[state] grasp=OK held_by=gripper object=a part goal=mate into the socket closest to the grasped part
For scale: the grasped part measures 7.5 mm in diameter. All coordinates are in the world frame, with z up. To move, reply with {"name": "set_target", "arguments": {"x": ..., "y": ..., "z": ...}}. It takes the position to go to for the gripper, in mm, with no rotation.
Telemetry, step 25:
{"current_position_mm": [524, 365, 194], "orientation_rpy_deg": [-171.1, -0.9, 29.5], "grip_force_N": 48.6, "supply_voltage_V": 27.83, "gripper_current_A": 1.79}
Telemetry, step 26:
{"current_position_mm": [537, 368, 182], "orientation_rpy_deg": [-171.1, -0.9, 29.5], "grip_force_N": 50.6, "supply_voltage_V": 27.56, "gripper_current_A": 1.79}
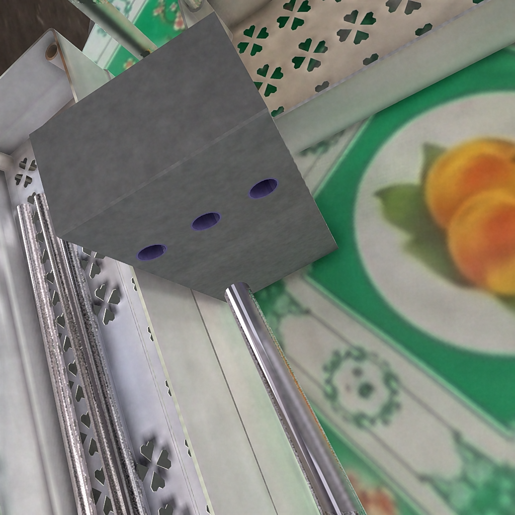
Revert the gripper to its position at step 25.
{"name": "set_target", "arguments": {"x": 524, "y": 365, "z": 194}}
